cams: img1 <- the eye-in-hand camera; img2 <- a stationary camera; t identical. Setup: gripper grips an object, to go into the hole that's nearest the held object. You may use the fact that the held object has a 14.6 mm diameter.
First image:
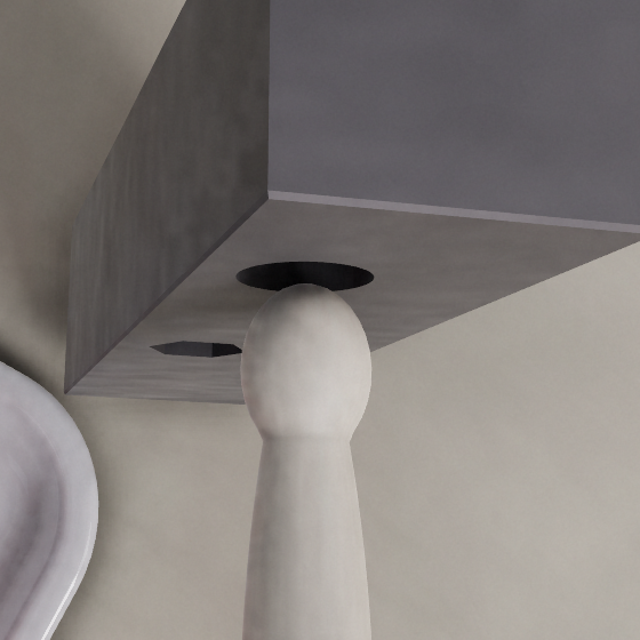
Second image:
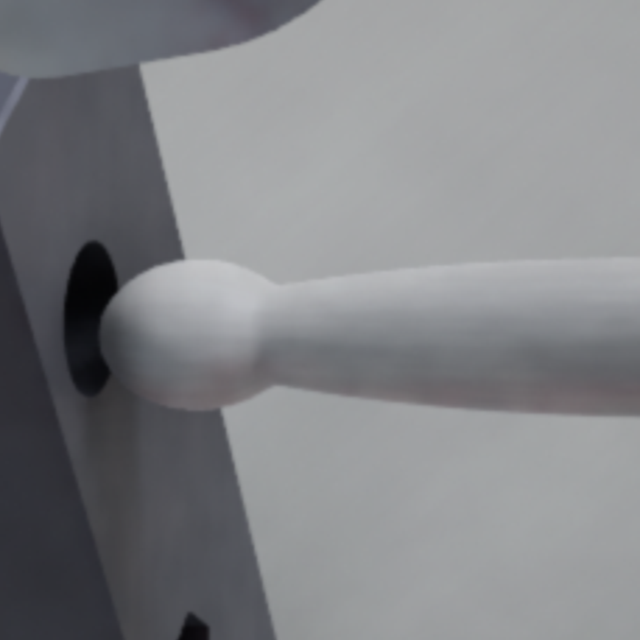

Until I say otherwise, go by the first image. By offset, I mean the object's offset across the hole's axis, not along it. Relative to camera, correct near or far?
Near
